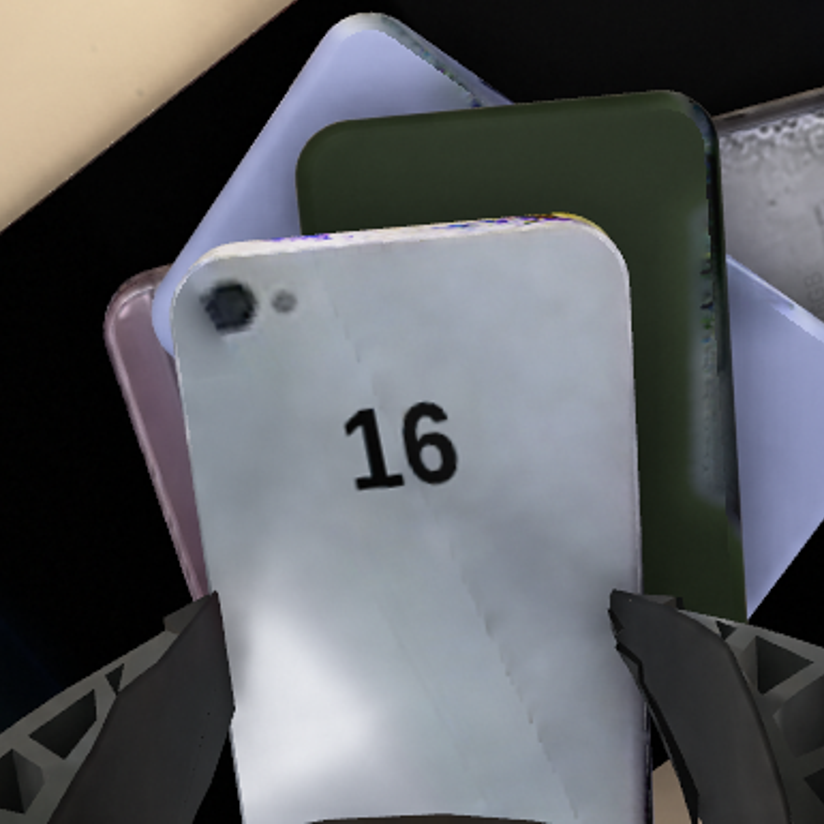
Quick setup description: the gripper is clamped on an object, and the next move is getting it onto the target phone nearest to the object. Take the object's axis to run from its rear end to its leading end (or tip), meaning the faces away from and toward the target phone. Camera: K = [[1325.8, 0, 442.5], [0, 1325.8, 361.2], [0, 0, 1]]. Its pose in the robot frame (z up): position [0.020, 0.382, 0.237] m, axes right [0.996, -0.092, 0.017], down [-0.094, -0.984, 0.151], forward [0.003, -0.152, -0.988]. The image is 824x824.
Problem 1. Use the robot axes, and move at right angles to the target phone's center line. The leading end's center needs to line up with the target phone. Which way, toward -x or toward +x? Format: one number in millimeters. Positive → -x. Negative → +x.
-17.9

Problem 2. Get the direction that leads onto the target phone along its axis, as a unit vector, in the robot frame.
[0.00, 0.00, -1.00]

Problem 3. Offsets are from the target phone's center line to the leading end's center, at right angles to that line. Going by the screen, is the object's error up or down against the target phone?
The error is down on the screen.

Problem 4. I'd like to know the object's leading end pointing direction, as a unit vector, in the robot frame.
[0.01, 0.12, -0.99]

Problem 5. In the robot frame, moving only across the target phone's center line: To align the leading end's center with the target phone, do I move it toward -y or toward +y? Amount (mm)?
+y, 22.5 mm

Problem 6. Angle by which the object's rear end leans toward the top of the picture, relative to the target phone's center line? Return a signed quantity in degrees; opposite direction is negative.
-7

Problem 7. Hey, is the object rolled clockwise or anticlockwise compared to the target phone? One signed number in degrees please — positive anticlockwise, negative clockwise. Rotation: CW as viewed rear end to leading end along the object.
0

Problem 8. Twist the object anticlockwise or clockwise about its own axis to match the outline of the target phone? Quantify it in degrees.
0°

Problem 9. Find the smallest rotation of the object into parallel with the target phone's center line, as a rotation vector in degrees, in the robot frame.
[-7, 1, 0]

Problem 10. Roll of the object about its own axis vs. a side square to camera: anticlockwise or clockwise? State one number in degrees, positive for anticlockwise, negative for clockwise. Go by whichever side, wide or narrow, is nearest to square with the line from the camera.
4
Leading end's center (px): [431, 614]
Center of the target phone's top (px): [529, 417]
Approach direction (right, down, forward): [-0.02, -0.15, 0.99]
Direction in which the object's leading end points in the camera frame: [-0.02, -0.27, 0.96]
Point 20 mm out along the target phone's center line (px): [541, 444]

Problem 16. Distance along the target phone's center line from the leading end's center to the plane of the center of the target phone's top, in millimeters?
Unclear when looking along the axis: about 4 to 26 mm. A look from the side would help.
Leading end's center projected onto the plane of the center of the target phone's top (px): [430, 565]
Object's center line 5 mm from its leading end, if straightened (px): [431, 626]
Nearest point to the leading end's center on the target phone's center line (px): [543, 448]
